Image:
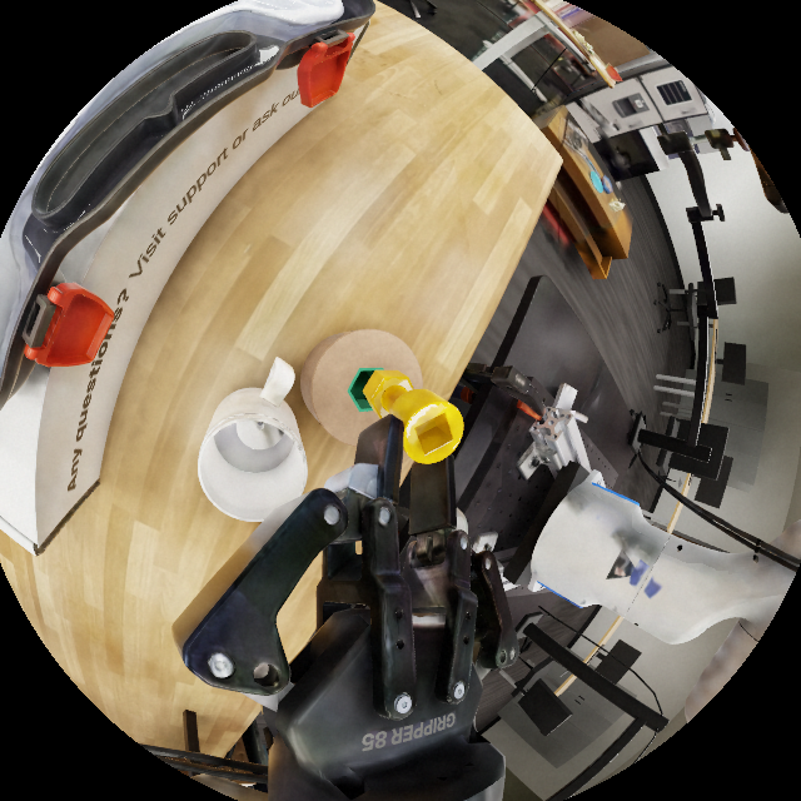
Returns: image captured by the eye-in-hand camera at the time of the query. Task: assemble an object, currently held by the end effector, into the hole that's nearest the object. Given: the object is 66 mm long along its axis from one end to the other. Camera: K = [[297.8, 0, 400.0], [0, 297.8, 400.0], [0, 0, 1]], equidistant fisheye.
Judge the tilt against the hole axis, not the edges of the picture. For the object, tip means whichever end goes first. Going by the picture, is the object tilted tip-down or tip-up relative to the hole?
tip-up
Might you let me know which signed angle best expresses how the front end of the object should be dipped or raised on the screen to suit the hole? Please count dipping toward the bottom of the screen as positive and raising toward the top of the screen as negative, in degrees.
+10°
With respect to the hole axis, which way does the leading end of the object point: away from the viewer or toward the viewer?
away
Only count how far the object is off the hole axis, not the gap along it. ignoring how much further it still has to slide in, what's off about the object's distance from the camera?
it's too close
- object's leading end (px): [385, 390]
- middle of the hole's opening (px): [371, 389]
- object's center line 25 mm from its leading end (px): [399, 403]
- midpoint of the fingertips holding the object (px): [408, 443]
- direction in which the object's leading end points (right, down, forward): [-0.36, -0.31, 0.88]
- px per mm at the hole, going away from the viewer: 1.3
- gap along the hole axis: 25.9 mm
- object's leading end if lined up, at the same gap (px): [386, 395]
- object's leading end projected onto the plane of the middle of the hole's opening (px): [369, 384]
